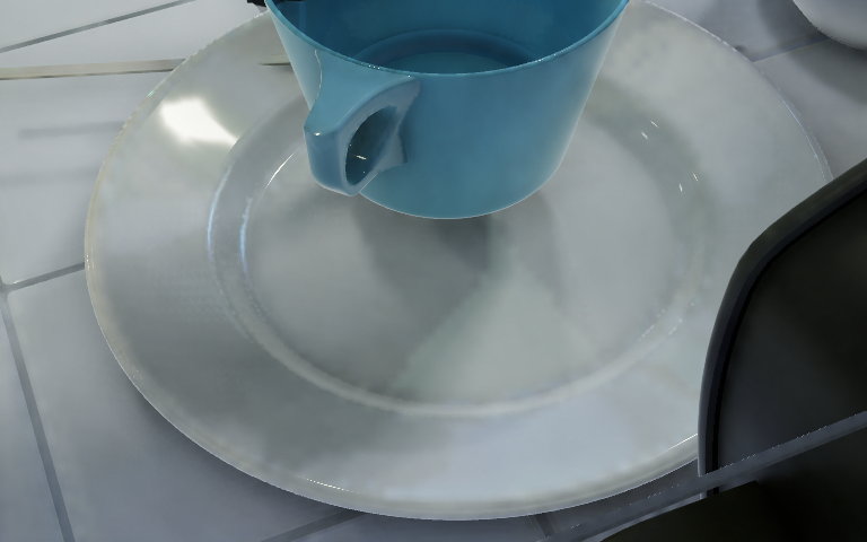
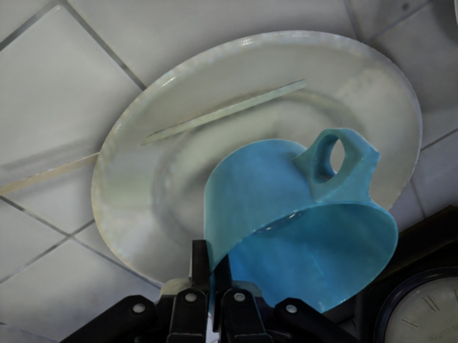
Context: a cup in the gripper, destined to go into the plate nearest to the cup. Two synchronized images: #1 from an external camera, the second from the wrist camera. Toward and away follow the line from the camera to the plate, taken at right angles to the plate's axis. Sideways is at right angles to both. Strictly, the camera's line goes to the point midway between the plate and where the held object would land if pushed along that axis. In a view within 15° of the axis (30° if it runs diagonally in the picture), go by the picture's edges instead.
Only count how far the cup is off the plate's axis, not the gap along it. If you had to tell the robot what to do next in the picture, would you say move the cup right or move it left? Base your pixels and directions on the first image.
I'd say move it right.
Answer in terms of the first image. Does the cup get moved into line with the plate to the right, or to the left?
right
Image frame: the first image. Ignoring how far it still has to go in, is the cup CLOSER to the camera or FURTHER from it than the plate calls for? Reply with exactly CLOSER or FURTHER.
FURTHER
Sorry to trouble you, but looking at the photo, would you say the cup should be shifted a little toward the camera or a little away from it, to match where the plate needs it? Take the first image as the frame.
toward
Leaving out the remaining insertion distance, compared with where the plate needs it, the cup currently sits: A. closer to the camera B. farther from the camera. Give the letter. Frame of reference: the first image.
B
